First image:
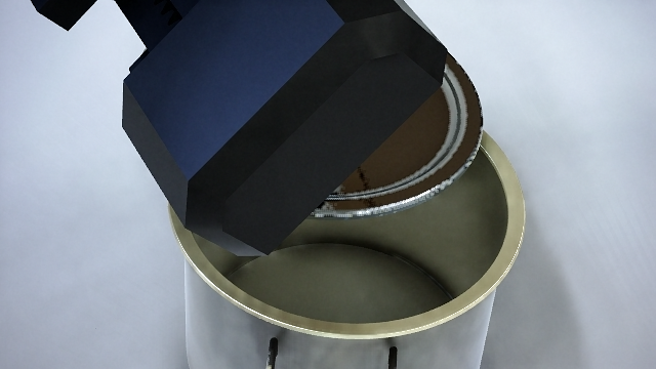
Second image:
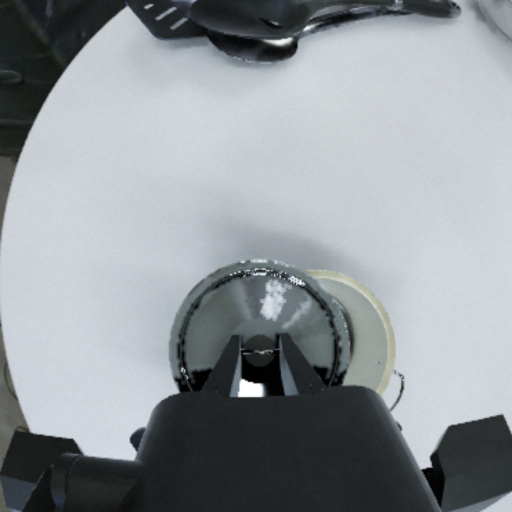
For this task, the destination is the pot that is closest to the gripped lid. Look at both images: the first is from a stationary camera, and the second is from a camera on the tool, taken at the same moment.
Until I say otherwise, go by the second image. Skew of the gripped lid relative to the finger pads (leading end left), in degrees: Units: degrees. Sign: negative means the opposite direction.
0
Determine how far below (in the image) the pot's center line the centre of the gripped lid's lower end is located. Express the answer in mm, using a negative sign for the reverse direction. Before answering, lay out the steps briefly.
Leading end at (259, 350), pot at (318, 356)
Gap along the axis ≈ 4.7 mm
Pushed straight on, it lands at (259, 349)
Its miss has a component of 7.5 px up in the image
Scale that way ≈ 1.76 px/mm
Offset = 7.5 / 1.76 = 4.3 mm
Final answer: -4.3
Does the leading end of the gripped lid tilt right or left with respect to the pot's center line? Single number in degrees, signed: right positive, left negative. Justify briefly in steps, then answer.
Leading end at (259, 350)
20 mm back along its center line: (260, 352)
If it were straight, that would be at (261, 356)
The difference has a component of 1.3 px left
At about 2.05 px/mm, that's 1.3 / 2.05 = 0.6 mm
Its tail end leans asin(0.6 / 20) = 2° that way, so its leading end points right
Final answer: 2
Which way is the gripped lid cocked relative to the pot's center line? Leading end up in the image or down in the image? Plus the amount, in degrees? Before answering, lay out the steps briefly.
Leading end at (259, 350)
20 mm back along its center line: (260, 352)
If it were straight, that would be at (261, 356)
The difference has a component of 3.8 px up in the image
At about 2.03 px/mm, that's 3.8 / 2.03 = 1.9 mm
Its tail end leans asin(1.9 / 20) = 5° that way, so its leading end points down in the image
Final answer: Down, 5°
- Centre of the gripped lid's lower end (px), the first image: (309, 100)
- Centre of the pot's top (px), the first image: (346, 194)
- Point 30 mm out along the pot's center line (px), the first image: (354, 114)
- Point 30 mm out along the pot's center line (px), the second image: (331, 365)
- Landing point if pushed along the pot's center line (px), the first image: (308, 112)
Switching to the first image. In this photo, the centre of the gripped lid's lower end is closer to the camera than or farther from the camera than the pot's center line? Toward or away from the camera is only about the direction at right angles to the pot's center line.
Farther
